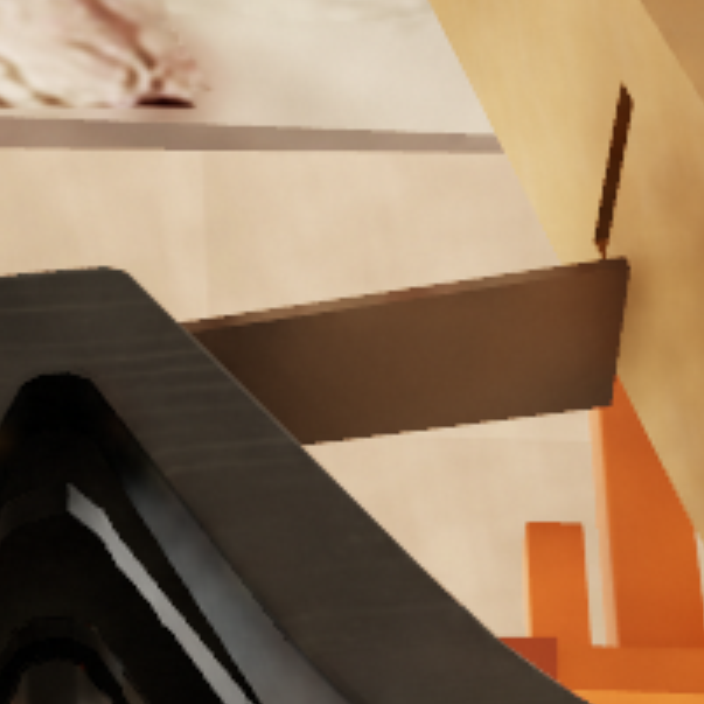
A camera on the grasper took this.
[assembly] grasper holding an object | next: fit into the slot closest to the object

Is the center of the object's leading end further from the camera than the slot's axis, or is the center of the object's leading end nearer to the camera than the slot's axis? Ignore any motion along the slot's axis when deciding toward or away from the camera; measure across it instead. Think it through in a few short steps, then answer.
Leading end at (618, 333), slot at (612, 174)
Gap along the axis ≈ 0.2 mm
Pushed straight in, it lands at (621, 332)
Its miss has a component of 15.2 px further from the camera
Scale that way ≈ 5.59 px/mm
Offset = 15.2 / 5.59 = 2.7 mm
So: further
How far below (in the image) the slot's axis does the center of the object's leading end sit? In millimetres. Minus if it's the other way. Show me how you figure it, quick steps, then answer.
Leading end at (618, 333), slot at (612, 174)
Gap along the axis ≈ 0.2 mm
Pushed straight in, it lands at (621, 332)
Its miss has a component of 158.2 px toward the bottom of the picture
Scale that way ≈ 15.95 px/mm
Offset = 158.2 / 15.95 = 9.9 mm
So: +9.9
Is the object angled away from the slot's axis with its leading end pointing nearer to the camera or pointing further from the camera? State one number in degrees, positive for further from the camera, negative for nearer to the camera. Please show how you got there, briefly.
If it were straight, the object would be seen about 70° from end-on
It's seen about 72° from end-on
Its back end leans 72 - 70 = 2° further from the camera, so its leading end points nearer to the camera
So: -2
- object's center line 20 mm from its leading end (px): (311, 379)
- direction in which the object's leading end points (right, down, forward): [0.97, -0.13, 0.19]
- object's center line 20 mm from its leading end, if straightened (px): (313, 379)
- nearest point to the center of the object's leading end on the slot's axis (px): (610, 174)
